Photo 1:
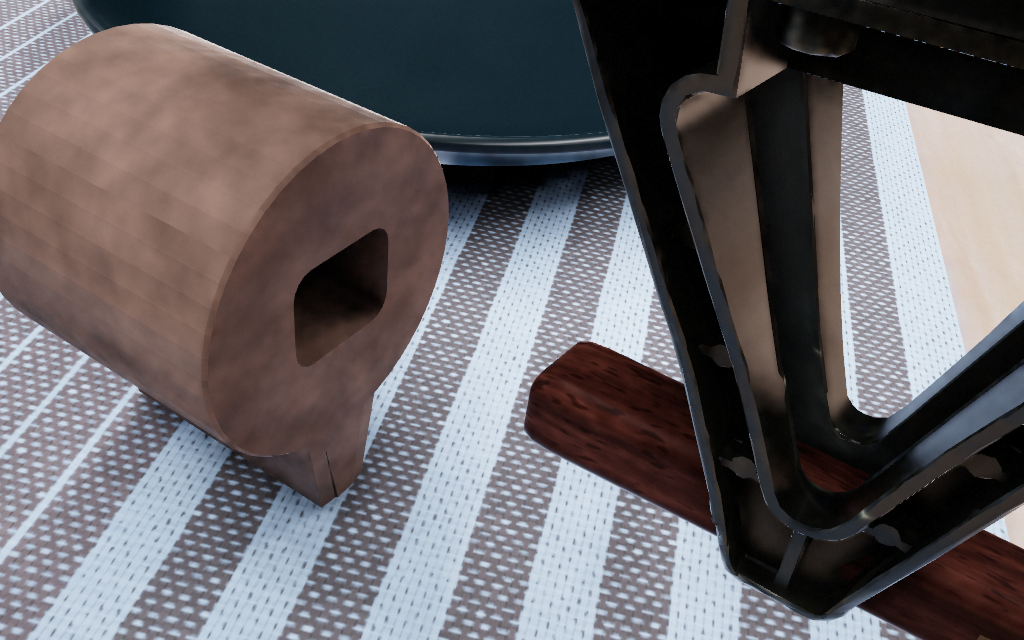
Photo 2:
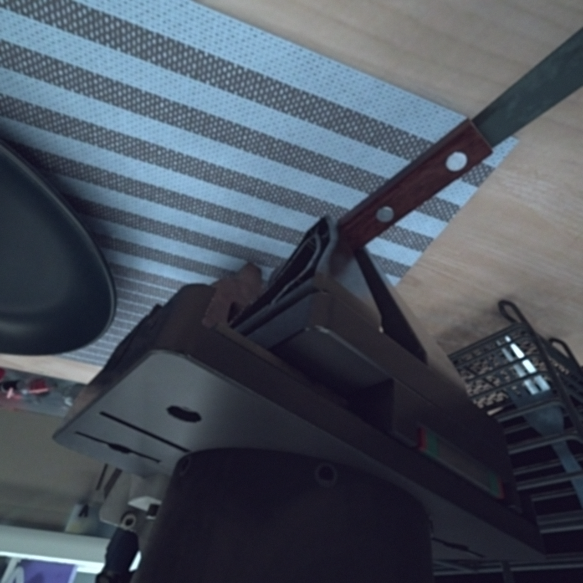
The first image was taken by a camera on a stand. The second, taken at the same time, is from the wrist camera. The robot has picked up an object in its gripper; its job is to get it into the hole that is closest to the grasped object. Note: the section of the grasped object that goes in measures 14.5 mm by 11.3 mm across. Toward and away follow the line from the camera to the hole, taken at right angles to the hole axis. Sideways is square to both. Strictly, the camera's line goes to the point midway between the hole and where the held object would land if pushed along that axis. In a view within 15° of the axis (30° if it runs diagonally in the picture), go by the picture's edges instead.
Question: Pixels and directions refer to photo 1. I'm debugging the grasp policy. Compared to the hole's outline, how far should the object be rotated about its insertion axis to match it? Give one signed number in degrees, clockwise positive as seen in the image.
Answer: -7°
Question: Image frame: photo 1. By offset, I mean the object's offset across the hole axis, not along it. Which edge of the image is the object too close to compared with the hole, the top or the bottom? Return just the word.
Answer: top
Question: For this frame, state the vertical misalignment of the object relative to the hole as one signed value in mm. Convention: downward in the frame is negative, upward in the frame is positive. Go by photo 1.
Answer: +2.5 mm
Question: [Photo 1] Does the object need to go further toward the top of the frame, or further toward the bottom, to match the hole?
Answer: Further toward the bottom
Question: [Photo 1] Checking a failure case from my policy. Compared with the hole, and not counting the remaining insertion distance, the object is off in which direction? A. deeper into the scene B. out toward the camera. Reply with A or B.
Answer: A
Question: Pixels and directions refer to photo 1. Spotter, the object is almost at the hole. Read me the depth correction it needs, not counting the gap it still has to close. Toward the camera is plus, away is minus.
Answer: +1.6 mm
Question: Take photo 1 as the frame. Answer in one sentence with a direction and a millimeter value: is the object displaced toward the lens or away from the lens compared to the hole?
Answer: It is displaced 1.6 mm away from the lens.
